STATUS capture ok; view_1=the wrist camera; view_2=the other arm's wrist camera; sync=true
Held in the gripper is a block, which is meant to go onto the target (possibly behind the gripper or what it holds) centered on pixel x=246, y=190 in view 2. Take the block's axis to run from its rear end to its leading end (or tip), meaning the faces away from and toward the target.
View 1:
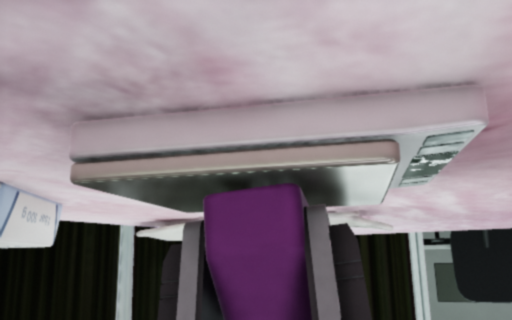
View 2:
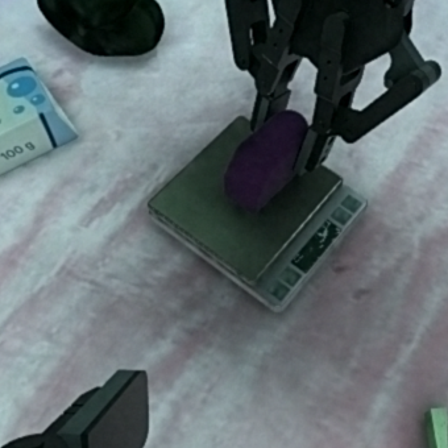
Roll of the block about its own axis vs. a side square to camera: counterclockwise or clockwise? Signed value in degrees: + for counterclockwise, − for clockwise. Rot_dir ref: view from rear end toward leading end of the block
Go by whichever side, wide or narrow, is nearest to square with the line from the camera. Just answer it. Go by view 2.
-33.7

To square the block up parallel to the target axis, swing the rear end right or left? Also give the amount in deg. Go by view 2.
8.2 degrees left

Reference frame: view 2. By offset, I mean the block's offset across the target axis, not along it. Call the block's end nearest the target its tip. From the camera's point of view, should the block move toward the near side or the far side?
Toward the near side.
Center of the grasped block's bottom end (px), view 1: (269, 212)
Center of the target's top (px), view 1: (258, 196)
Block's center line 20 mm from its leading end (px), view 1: (275, 273)
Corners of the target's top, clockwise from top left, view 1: (60, 182), (405, 161), (383, 204), (185, 213)
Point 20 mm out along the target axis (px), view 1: (259, 251)
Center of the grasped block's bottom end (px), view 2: (268, 174)
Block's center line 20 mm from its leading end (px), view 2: (270, 155)
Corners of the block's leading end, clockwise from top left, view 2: (220, 191), (282, 136), (313, 158), (252, 216)
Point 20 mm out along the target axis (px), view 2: (243, 173)
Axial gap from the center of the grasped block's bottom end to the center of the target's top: 7.6 mm
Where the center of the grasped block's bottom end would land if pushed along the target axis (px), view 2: (269, 180)
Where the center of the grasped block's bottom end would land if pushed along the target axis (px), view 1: (268, 189)

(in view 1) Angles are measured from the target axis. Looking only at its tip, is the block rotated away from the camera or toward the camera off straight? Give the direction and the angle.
Away from the camera, 7.2°

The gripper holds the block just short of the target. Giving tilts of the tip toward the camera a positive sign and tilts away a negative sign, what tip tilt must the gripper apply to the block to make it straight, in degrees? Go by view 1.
+7.2°
